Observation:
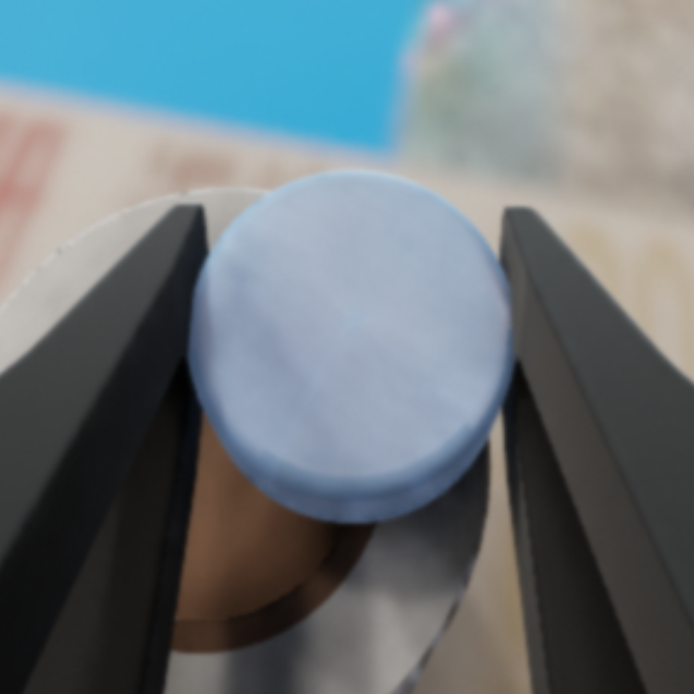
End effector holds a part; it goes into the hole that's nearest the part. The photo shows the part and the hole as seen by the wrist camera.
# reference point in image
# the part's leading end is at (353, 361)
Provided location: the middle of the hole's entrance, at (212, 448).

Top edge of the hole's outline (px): (221, 297)
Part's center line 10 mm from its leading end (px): (352, 335)
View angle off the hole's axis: 12°
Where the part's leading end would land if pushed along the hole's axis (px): (355, 372)
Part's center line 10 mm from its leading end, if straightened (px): (350, 337)

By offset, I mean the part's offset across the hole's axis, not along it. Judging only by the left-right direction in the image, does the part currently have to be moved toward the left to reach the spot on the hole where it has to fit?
Yes

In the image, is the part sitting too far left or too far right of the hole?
Right

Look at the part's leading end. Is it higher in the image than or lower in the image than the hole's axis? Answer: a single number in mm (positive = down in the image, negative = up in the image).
-7.5

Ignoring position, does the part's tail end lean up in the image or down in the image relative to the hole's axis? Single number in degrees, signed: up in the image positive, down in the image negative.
+1
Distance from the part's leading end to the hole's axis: 16.7 mm
